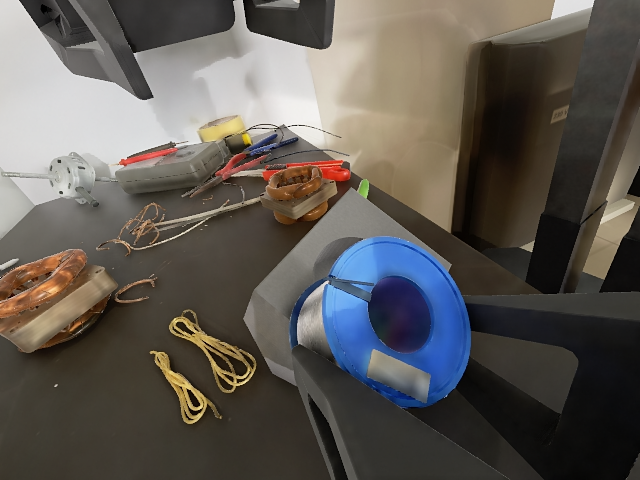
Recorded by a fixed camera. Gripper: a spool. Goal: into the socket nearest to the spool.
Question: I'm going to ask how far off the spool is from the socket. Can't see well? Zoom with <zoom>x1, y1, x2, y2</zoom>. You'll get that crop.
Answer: <zoom>190, 90, 580, 480</zoom>
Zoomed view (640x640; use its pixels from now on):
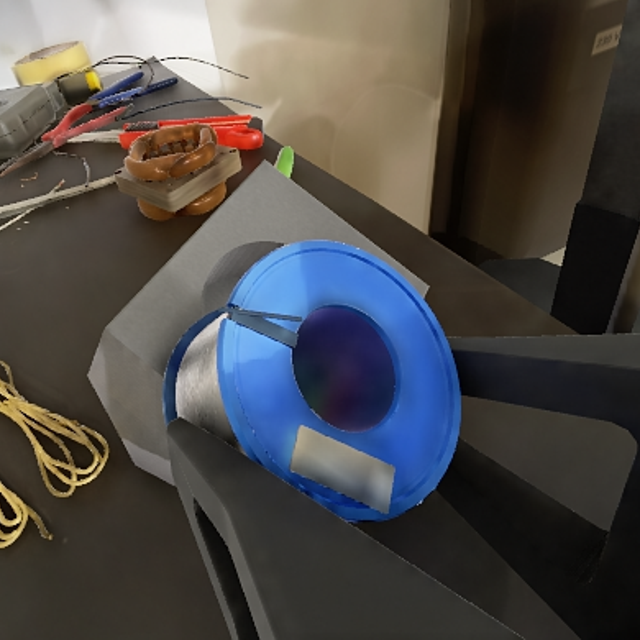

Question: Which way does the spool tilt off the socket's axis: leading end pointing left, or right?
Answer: Left

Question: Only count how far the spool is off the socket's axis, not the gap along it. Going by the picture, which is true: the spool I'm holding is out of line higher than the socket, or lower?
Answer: lower

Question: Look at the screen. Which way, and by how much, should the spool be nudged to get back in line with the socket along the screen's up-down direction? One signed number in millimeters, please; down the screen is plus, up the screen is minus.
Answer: -24 mm

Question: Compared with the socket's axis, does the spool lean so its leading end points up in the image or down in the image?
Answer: Up

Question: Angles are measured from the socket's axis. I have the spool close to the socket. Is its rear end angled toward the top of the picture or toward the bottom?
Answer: Bottom
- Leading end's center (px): (253, 397)
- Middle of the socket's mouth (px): (283, 316)
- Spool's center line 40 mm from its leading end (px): (345, 366)
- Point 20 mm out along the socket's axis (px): (317, 286)
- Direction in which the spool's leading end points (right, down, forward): [-0.34, 0.40, 0.85]
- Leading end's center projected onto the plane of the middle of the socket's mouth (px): (249, 400)
